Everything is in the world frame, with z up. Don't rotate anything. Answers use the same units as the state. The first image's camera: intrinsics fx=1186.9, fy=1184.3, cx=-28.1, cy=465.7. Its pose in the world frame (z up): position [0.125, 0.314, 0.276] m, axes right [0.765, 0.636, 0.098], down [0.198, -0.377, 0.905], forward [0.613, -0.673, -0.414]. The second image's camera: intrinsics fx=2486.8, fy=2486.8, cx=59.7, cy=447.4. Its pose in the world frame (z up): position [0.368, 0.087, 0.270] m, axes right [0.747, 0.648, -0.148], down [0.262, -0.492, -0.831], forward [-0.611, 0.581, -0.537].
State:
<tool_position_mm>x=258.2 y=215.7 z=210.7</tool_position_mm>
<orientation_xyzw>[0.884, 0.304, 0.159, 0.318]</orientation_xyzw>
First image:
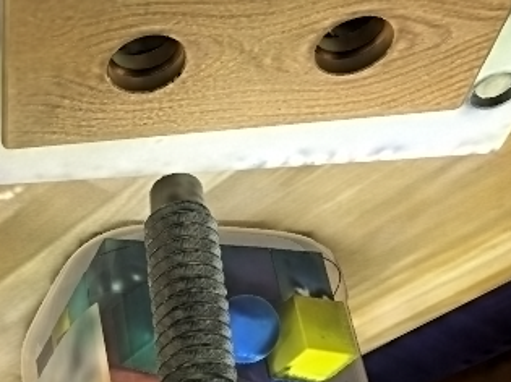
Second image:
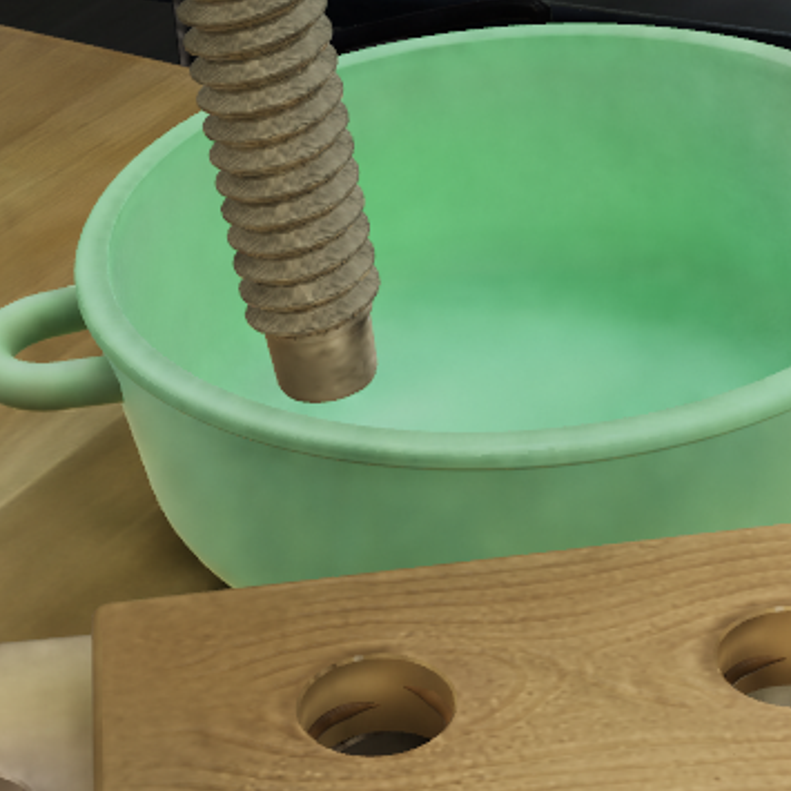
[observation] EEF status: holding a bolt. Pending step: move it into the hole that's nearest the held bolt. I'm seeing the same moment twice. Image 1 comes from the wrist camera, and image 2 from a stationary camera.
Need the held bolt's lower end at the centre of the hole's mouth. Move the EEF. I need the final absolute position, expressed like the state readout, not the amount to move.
x=262.3 y=212.3 z=180.2
